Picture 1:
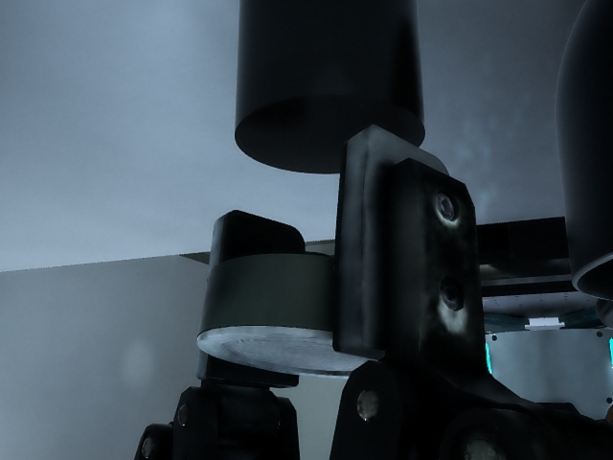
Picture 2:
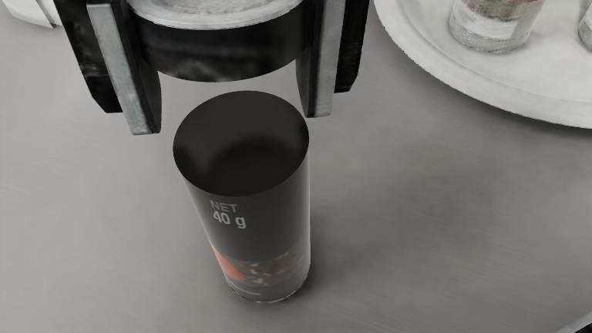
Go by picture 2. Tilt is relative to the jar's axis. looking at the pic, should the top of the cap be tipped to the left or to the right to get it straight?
left
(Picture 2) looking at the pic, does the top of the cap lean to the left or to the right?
right
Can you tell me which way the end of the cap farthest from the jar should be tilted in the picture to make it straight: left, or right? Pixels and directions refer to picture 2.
Left
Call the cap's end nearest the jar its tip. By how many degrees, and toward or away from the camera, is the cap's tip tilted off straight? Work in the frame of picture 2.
10 degrees, toward the camera.
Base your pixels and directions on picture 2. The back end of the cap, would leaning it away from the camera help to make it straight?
No
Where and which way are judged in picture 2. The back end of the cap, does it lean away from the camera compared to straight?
Yes
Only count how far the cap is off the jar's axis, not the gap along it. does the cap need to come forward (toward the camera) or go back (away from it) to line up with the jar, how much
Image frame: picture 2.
forward, 5 mm
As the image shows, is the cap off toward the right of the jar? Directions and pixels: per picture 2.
Yes
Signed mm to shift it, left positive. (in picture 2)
1 mm
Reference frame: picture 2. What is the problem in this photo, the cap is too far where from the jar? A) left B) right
B
